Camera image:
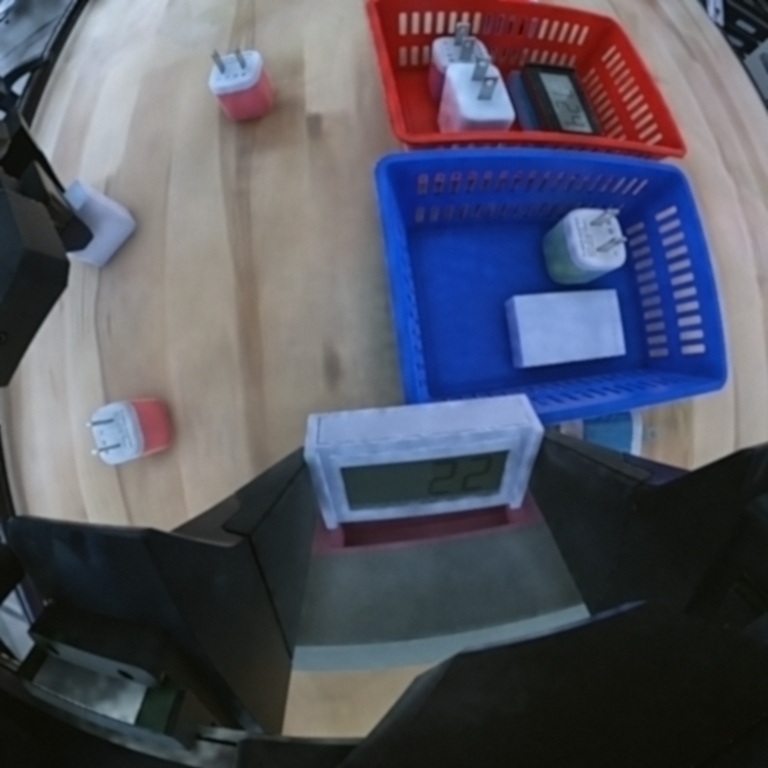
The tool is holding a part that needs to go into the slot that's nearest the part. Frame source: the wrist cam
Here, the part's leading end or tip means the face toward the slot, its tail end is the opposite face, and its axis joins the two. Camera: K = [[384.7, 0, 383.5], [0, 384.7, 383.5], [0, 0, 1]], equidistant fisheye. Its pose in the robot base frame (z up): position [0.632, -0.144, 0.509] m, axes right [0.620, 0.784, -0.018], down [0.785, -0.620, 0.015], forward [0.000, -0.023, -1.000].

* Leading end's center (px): (423, 501)
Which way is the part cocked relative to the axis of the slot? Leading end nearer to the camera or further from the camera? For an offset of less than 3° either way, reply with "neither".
Further
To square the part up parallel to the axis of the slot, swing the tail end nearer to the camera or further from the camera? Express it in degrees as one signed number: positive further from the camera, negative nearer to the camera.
5
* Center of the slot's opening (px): (426, 513)
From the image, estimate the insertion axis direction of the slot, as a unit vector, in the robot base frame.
[0.74, -0.43, -0.52]
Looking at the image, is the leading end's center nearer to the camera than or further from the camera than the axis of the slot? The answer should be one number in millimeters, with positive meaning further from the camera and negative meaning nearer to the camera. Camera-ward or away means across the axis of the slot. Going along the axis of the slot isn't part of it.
-2.9
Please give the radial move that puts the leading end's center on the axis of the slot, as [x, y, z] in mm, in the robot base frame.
[-0.8, 1.5, -2.5]
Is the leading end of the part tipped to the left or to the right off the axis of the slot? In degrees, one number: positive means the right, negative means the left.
-4
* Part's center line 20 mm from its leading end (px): (423, 458)
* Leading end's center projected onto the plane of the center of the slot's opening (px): (424, 520)
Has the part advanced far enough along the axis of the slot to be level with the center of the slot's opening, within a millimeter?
No
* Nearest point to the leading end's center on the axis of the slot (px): (424, 494)
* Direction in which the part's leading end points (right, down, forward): [0.06, 0.79, 0.60]
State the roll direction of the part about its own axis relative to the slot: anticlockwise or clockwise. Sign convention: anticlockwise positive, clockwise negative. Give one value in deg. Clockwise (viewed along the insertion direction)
0
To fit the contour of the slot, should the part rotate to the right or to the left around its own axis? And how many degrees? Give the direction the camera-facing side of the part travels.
0°
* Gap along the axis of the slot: 9.8 mm
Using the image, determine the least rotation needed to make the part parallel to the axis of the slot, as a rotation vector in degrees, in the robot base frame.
[-1, -5, 3]
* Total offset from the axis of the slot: 3.0 mm
